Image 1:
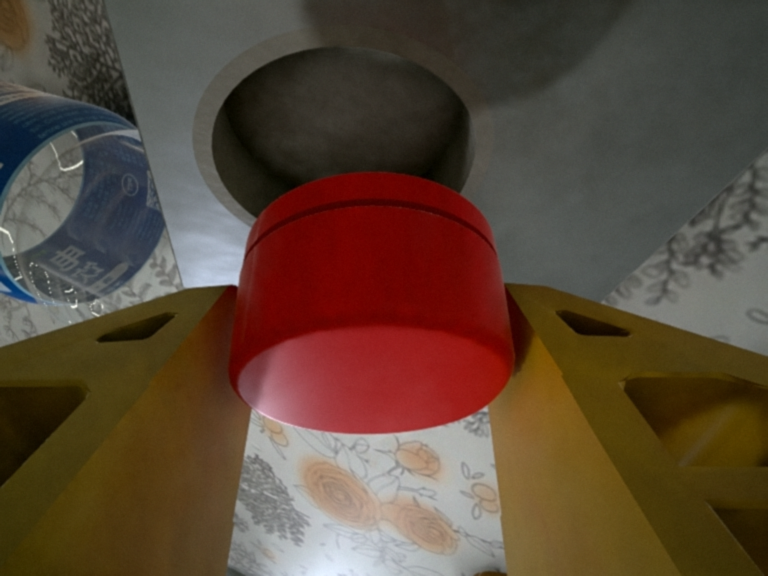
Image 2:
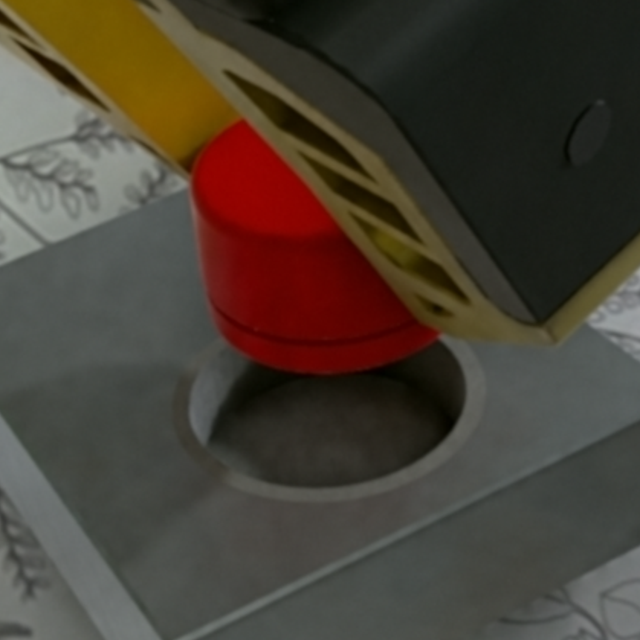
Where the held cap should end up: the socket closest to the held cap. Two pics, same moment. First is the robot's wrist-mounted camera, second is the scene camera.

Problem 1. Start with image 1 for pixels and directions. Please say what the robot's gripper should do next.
Swing the held cap's tail end 2° farther from the camera, pivoting on its leading end. Move the held cap 0.3 cm left and 0.5 cm closer to the camera. Then push it straight in.
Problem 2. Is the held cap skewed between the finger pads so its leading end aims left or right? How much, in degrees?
3° left
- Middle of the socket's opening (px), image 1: [347, 167]
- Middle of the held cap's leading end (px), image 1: [371, 262]
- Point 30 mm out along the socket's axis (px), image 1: [347, 402]
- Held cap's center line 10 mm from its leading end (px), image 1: [373, 334]
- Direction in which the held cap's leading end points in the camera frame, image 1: [-0.03, -0.83, 0.56]
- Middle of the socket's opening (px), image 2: [325, 393]
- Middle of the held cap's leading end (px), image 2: [339, 287]
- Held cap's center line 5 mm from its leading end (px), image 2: [335, 250]
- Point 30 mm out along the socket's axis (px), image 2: [309, 160]
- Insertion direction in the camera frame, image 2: [0.16, 0.66, 0.74]
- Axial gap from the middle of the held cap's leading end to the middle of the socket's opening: 1.1 cm
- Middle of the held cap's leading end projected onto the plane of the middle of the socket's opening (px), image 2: [343, 362]
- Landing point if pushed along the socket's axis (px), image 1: [369, 196]
